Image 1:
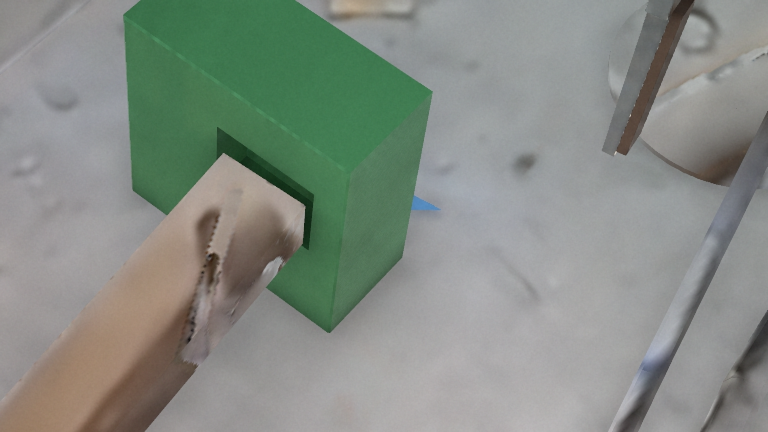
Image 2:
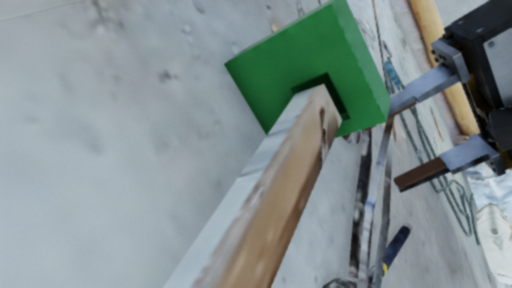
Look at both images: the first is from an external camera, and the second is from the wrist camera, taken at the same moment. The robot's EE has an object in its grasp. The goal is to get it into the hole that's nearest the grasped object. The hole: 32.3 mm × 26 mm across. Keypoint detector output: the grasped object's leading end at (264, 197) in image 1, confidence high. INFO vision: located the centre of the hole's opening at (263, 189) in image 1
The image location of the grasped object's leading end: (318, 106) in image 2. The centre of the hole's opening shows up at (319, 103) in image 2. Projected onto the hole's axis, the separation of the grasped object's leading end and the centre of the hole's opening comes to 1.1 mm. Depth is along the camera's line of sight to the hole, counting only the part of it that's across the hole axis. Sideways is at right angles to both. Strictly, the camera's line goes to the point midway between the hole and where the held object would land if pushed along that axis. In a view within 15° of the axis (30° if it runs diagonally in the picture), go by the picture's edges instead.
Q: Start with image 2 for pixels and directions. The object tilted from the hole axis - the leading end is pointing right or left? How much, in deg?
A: right, 1°
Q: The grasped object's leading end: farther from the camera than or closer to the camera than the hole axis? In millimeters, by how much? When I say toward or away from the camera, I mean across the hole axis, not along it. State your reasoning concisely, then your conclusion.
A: Image 2: leading end at (318, 106), hole at (319, 103)
Image 1: leading end at (264, 197), hole at (263, 189)
Let g be the gap along the axis, d the offset away from image 2's camera, and s the offset to the right in image 2
s ≈ 0.5 mm
In image 2 it looks 2.1 mm out along the axis: 0.47 g + 0.88 d = 2.1
In image 1 it looks 1.2 mm out along the axis: 0.89 g + 0.23 d - 0.39 s = 1.2
Solving: g = 1.1 mm, d = 1.8 mm
Answer: farther, 1.8 mm
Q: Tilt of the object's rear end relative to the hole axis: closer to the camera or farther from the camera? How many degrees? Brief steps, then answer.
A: If it were straight, the object would be seen about 29° from end-on
It's seen about 33° from end-on
Its rear end leans 33 - 29 = 4° farther from the camera, so its leading end points closer to the camera
Answer: farther, 4°
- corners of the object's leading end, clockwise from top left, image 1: (225, 150), (305, 205), (303, 243), (226, 189)
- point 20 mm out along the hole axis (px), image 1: (212, 237)
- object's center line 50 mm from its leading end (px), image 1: (139, 333)
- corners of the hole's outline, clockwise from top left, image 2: (289, 88), (327, 71), (350, 118), (313, 131)
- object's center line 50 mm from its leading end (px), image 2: (289, 153)
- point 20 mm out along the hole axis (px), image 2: (311, 117)
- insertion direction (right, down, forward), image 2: [0.38, -0.51, 0.77]
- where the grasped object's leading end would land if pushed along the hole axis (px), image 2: (319, 105)
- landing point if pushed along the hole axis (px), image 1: (267, 194)
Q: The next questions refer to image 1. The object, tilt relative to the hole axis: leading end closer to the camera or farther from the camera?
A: closer
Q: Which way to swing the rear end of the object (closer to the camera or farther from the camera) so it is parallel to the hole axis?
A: closer
